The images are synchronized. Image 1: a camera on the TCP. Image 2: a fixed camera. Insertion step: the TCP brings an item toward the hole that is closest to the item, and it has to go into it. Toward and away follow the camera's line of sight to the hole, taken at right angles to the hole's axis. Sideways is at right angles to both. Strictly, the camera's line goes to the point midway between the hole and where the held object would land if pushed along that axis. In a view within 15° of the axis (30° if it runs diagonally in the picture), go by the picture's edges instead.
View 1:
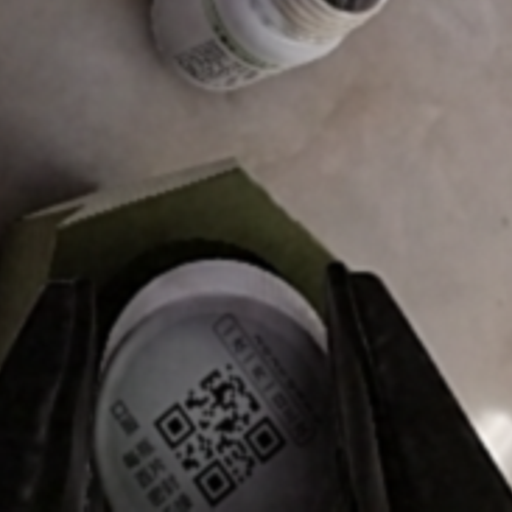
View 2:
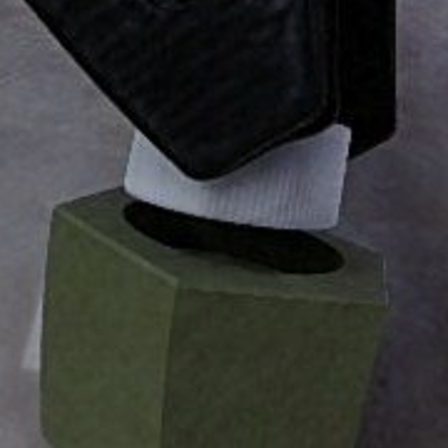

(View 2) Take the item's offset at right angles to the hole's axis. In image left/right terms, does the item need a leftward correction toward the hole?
No
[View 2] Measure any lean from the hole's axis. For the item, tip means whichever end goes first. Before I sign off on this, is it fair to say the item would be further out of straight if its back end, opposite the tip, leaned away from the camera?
Yes
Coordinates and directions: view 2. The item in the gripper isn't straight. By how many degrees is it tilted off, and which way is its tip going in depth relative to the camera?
3°, tip toward the camera
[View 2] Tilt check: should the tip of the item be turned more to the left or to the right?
left
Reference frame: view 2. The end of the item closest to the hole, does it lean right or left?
It leans right.
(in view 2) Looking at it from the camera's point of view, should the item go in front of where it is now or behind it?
behind
